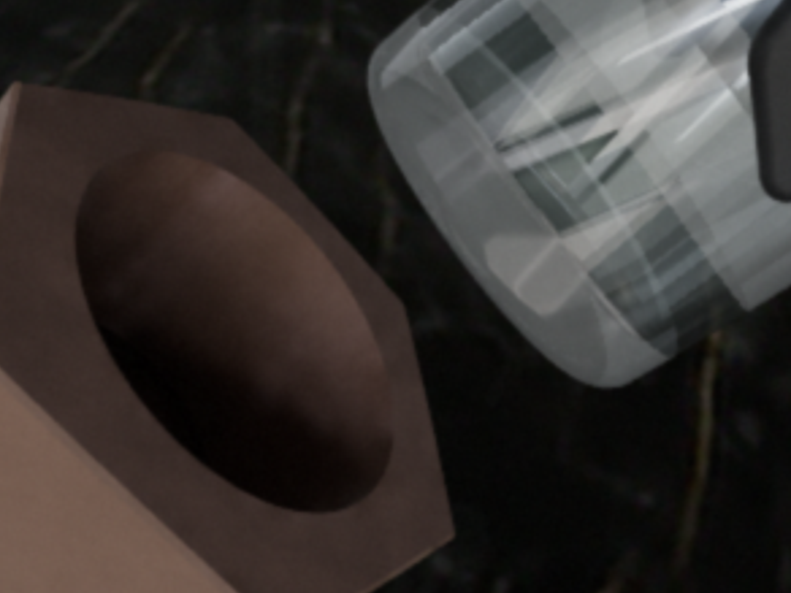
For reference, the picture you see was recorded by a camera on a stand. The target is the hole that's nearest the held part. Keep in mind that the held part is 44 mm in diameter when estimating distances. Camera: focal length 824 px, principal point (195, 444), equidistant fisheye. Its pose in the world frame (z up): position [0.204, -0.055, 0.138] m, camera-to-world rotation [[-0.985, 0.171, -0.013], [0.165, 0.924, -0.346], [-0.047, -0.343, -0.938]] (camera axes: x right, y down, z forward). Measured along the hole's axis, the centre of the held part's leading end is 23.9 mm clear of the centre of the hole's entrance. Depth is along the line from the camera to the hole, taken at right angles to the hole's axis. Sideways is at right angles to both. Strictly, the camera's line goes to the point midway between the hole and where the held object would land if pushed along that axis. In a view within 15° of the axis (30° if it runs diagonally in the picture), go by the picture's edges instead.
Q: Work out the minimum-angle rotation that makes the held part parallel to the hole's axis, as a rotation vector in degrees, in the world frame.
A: [-1, 0, -1]
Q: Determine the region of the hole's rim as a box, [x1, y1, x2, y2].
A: [75, 151, 393, 513]
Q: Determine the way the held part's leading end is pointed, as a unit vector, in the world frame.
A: [0.67, 0.08, -0.73]
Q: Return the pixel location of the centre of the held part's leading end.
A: (496, 218)
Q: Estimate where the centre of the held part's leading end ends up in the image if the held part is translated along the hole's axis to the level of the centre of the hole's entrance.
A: (337, 328)
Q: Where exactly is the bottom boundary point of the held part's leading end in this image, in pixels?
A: (606, 379)
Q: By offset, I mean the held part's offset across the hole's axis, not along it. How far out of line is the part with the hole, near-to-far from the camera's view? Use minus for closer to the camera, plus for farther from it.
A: +13 mm
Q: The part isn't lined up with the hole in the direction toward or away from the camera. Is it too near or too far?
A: Too far
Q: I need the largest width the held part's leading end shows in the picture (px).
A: 402
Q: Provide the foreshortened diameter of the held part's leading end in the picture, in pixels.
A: 102
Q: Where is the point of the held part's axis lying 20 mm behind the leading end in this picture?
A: (644, 111)
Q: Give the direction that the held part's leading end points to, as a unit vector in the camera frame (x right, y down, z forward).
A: [-0.62, 0.44, 0.65]
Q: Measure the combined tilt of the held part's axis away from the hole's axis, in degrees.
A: 1
